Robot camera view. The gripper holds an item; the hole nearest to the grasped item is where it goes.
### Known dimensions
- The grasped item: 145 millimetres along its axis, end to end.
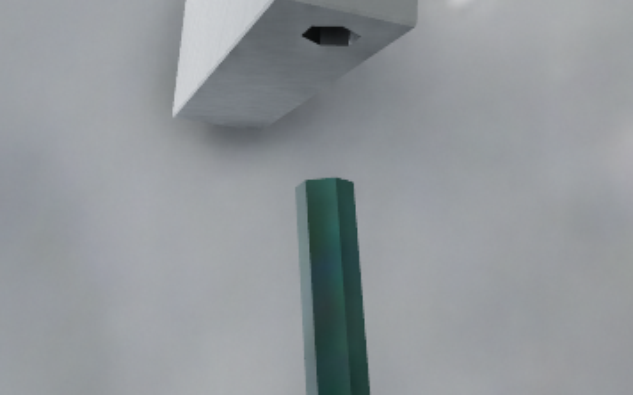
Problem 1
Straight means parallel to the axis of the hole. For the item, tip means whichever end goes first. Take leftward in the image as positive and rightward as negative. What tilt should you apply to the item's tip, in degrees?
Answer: -7°
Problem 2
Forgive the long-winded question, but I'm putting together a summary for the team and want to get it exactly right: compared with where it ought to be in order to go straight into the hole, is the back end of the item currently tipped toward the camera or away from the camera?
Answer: Toward
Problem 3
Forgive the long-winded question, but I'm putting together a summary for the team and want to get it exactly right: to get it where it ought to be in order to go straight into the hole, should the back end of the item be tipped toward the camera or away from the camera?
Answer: Away
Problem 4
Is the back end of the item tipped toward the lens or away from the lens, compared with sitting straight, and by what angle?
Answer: Toward the lens, 4°
